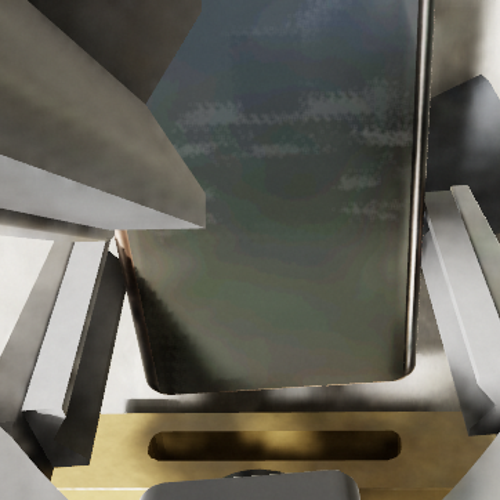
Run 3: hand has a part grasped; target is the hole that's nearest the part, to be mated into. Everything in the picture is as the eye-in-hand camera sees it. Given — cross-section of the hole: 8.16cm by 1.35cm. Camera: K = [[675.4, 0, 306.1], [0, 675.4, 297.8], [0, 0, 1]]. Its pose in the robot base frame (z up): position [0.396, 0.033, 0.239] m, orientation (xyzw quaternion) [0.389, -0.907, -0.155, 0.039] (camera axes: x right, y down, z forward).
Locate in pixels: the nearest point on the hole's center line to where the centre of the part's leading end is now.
(266, 375)
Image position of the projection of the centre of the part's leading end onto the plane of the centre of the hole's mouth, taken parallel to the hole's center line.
(287, 450)
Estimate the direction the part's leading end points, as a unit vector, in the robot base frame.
[-0.72, 0.65, -0.25]
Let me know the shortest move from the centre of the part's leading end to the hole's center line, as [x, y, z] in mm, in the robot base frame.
[3.5, 3.2, -2.1]
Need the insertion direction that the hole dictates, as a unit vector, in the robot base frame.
[-0.72, 0.65, -0.23]
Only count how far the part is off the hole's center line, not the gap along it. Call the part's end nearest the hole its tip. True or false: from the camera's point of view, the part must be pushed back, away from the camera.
True
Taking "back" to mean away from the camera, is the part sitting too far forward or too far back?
too far forward
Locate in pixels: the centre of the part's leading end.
(282, 379)
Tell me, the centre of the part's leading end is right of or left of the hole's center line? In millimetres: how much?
4 mm right
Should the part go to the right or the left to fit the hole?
It should go to the left.
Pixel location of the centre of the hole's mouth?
(273, 445)
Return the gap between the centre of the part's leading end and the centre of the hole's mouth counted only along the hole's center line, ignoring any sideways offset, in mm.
28
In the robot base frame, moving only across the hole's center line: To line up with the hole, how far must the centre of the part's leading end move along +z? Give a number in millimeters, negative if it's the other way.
-2
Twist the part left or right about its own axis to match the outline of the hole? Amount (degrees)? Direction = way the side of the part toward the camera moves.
5 degrees left
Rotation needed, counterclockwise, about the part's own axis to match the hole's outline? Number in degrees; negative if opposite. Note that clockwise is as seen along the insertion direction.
-5
